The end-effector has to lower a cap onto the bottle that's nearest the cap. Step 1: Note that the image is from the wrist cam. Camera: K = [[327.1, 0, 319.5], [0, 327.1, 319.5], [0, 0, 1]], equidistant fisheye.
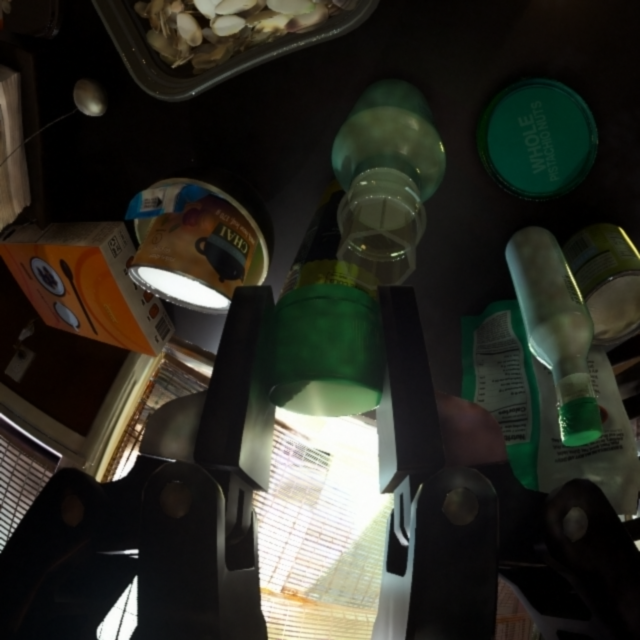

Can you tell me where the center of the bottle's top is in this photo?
[376, 261]
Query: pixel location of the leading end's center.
[327, 317]
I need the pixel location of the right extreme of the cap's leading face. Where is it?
[381, 320]
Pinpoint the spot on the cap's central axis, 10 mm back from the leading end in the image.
[326, 357]
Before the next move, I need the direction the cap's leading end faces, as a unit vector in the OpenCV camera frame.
[0.04, -0.83, 0.56]
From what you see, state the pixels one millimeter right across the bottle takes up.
4.0
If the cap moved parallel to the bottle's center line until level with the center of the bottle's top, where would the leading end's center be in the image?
[340, 268]
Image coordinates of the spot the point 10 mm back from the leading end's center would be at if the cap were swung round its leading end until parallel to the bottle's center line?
[318, 353]
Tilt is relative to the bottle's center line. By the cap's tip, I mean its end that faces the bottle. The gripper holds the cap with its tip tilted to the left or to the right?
The tip is tilted to the left.
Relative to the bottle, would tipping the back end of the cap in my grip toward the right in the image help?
No
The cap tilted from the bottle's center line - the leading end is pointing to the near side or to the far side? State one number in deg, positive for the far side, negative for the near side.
-5
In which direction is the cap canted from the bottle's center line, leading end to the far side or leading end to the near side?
near side
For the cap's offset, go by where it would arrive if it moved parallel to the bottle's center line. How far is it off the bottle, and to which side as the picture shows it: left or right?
9 mm to the left
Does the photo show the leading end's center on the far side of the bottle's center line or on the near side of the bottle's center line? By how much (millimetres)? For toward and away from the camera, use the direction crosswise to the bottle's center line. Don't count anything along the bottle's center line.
5 mm to the far side
